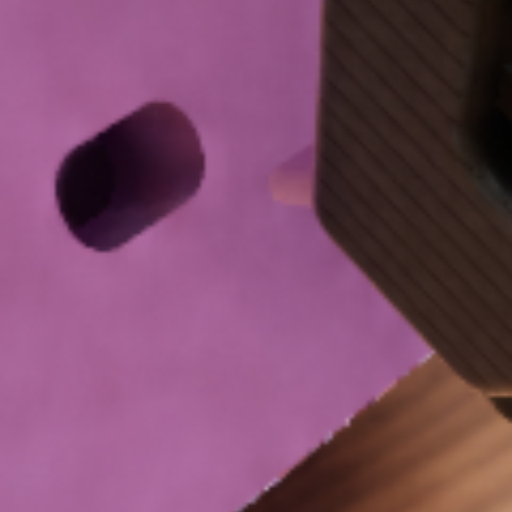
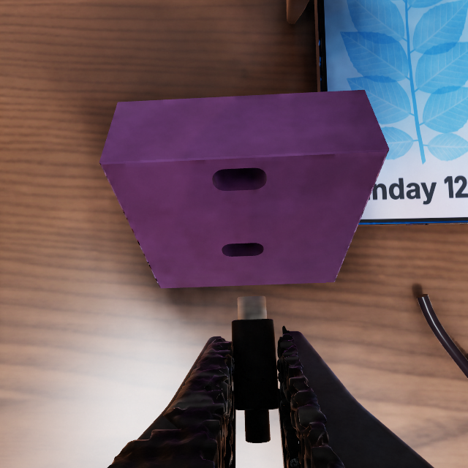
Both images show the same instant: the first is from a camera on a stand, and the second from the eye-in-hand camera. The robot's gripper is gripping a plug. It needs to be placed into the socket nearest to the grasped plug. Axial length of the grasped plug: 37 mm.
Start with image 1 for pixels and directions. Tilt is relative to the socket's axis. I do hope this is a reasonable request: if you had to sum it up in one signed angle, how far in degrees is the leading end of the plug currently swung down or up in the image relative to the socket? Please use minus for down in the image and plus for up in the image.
+14°
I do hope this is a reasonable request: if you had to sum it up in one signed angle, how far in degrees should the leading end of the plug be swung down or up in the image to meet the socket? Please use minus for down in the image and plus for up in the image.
-14°
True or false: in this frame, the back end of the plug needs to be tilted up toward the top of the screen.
True
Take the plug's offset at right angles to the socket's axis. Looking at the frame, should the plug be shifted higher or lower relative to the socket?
Higher
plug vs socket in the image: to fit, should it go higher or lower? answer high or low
high
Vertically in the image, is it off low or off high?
Low
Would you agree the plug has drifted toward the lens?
No
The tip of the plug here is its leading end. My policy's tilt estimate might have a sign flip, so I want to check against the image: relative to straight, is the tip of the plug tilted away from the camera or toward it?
The tip is tilted toward the camera.
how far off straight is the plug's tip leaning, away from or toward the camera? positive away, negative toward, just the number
-5°
